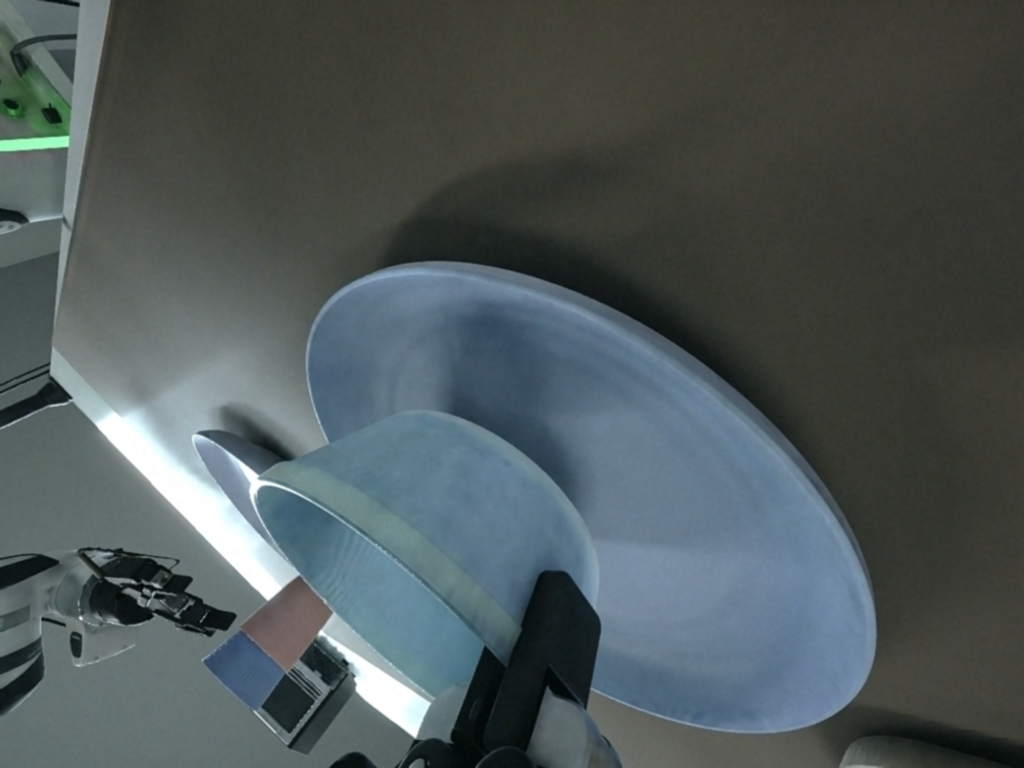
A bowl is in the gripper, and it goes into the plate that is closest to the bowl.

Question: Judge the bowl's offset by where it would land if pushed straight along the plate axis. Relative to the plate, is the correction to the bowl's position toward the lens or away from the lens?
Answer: Away from the lens
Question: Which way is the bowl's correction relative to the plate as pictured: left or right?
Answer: Right
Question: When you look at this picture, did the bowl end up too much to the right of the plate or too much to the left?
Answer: left
